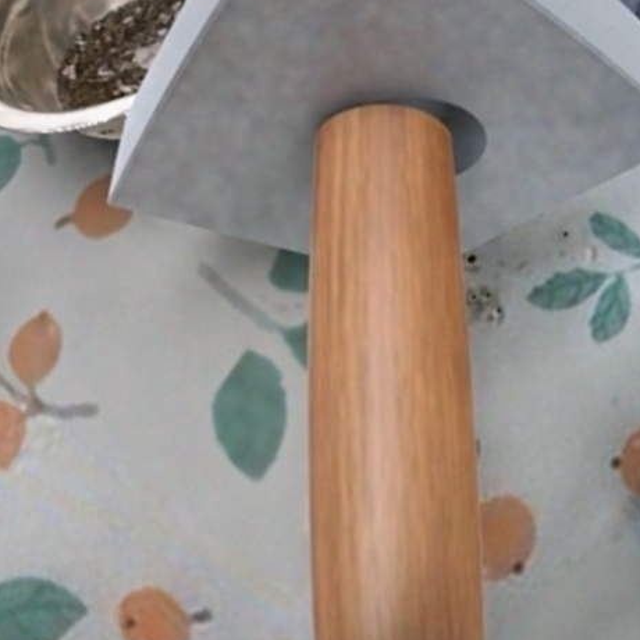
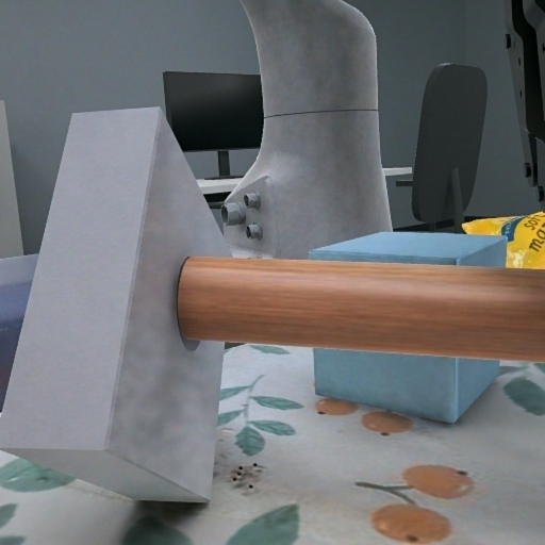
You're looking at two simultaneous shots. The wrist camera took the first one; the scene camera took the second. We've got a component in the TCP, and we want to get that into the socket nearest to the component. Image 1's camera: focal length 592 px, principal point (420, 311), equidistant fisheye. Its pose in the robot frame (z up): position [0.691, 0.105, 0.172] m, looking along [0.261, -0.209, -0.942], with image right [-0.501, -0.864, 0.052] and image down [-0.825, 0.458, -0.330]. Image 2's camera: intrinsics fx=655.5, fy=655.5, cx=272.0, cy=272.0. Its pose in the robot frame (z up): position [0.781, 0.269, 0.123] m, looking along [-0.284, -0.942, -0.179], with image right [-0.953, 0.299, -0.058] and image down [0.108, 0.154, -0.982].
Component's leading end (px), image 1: (383, 141)
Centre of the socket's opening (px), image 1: (408, 146)
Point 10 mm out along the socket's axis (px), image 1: (410, 190)
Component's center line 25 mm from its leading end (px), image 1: (385, 267)
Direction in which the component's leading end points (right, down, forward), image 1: [-0.04, -0.97, 0.26]
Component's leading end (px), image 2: (189, 297)
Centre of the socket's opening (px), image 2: (191, 303)
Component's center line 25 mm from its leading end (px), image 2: (269, 302)
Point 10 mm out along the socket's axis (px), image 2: (222, 303)
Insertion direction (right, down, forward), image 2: [-0.98, 0.03, 0.18]
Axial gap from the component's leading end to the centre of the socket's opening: 1.1 mm
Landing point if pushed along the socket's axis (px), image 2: (186, 297)
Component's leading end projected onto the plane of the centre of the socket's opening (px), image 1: (383, 137)
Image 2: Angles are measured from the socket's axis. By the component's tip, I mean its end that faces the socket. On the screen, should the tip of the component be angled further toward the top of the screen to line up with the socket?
No
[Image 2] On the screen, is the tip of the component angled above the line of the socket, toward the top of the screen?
Yes
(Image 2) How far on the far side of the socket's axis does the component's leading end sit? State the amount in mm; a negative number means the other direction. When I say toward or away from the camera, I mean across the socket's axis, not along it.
-5.4
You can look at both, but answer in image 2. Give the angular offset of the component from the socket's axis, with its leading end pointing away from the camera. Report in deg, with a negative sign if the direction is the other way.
0
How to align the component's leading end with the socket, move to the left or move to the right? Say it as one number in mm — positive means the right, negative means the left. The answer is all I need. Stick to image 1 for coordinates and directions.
4.7
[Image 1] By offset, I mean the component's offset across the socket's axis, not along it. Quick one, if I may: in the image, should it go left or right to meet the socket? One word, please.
right
